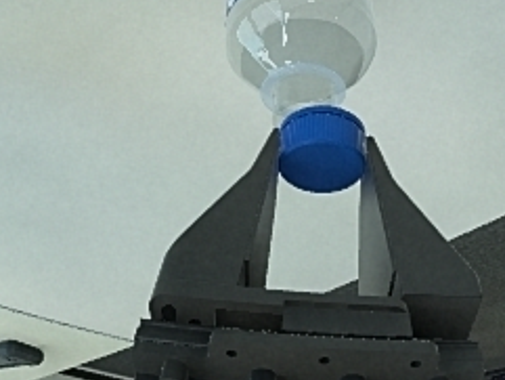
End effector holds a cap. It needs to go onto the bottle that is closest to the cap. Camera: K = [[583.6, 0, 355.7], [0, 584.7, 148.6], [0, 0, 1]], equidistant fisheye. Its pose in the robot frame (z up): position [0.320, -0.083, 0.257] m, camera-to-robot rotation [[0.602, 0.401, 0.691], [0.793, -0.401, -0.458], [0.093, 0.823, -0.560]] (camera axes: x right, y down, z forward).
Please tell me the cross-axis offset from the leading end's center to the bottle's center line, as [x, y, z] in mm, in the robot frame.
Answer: [-1.6, -6.2, 0.0]

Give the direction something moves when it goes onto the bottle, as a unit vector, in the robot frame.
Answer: [0.00, 0.00, -1.00]

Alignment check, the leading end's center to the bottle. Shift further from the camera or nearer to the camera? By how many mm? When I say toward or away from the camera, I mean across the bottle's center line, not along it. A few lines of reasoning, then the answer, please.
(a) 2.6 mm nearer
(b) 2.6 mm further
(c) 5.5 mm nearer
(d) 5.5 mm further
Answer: Leading end at (322, 134), bottle at (305, 120)
Gap along the axis ≈ 8.6 mm
Pushed straight on, it lands at (320, 114)
Its miss has a component of 4.5 px nearer to the camera
Scale that way ≈ 1.71 px/mm
Offset = 4.5 / 1.71 = 2.6 mm
Answer: b

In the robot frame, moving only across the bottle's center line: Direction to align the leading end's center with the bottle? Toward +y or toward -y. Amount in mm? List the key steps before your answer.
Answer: Move to the right ≈ -5.8 mm, along [0.62, 0.78, 0.00]
Move further from the camera ≈ 2.6 mm, along [0.78, -0.62, 0.00]
y: -5.8 × 0.78 + 2.6 × -0.62 = -6.1 mm
Answer: 6.1 mm -y

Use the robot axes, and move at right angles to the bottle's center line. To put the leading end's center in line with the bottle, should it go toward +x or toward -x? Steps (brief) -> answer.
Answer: Move to the right ≈ -5.8 mm, along [0.62, 0.78, 0.00]
Move further from the camera ≈ 2.6 mm, along [0.78, -0.62, 0.00]
x: -5.8 × 0.62 + 2.6 × 0.78 = -1.6 mm
Answer: -x

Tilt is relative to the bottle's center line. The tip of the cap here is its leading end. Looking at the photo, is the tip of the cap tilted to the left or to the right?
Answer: To the right.

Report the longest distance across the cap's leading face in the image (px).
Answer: 87

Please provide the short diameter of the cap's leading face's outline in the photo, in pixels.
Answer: 56

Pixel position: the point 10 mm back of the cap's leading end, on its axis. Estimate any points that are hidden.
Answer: (322, 157)

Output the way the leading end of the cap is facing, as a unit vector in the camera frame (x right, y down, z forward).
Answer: [-0.03, -0.78, 0.63]

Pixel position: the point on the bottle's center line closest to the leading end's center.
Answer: (306, 140)
